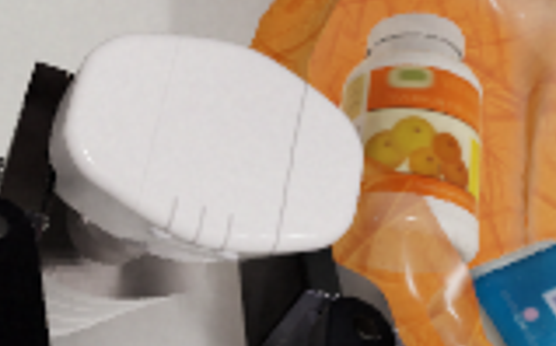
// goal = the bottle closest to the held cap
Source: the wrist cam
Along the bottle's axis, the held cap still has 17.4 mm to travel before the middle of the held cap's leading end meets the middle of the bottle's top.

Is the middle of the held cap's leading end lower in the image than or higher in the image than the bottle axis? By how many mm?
Higher, 2.9 mm
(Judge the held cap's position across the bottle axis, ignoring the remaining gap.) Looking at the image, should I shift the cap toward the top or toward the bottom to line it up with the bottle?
Shift it toward the bottom of the image.
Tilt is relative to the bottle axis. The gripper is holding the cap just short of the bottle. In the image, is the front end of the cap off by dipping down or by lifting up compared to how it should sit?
up
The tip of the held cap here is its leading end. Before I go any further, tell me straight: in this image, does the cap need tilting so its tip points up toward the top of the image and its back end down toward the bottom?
No
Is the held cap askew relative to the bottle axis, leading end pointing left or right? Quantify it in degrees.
Right, 2.8 deg
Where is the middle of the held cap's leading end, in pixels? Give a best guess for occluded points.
(180, 168)
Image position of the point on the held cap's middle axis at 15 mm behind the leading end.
(213, 150)
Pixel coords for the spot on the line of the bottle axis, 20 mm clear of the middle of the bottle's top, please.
(166, 177)
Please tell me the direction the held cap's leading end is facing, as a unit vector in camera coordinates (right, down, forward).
[-0.35, 0.20, 0.92]
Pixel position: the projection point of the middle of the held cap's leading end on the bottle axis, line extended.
(160, 181)
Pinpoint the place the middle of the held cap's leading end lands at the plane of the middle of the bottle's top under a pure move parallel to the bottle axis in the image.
(146, 195)
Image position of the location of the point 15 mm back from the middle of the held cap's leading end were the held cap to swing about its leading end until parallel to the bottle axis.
(218, 139)
